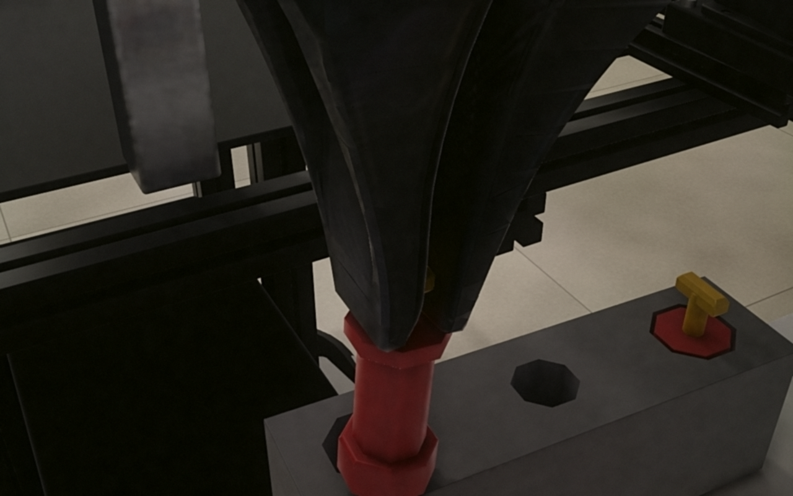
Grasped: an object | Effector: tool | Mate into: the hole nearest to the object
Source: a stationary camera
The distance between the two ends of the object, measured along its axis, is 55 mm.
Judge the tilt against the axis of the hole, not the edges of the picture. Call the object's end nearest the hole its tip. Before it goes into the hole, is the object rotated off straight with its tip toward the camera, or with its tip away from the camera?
It's rotated with its tip toward the camera.
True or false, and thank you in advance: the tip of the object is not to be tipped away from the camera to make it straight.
False
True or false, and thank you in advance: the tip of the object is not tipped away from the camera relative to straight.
True
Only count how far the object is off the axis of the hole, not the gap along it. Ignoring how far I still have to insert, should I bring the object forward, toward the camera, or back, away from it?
I should bring it back.
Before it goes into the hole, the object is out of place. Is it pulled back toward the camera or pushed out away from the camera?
Pulled back
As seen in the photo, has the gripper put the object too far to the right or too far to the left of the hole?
It has put it too far to the right.
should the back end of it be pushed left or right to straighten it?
left
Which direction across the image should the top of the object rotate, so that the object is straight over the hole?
Left
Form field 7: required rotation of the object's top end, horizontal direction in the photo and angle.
Left, 4°
